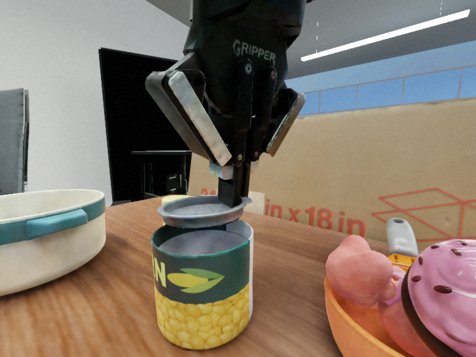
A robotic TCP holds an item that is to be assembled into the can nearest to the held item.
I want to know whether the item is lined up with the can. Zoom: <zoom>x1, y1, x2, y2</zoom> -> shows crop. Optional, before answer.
<zoom>130, 140, 310, 320</zoom>
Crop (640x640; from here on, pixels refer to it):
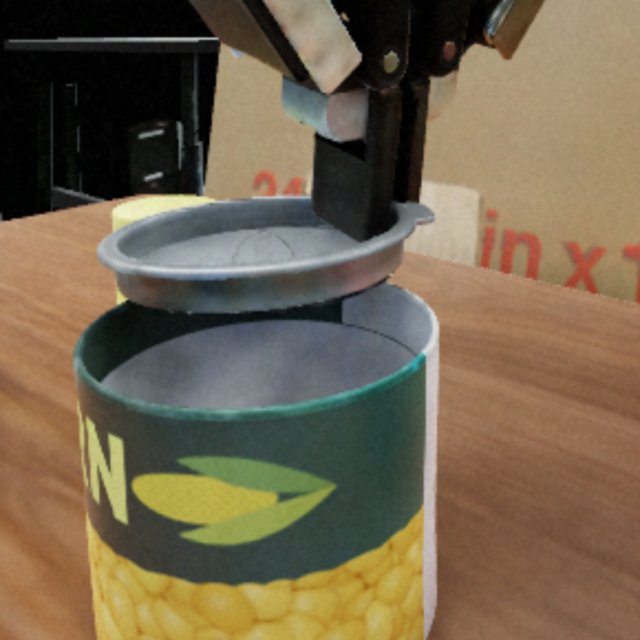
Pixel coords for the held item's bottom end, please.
[264, 267]
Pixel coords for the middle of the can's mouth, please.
[263, 324]
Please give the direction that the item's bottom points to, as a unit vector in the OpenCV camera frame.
[0.03, 0.99, 0.13]
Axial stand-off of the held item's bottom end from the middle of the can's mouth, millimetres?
3.1 mm
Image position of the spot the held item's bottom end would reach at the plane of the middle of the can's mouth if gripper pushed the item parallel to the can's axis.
[264, 280]
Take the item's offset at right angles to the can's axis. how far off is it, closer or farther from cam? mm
farther, 24.4 mm
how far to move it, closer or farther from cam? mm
closer, 24.4 mm
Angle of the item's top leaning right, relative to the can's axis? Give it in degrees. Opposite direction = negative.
-1
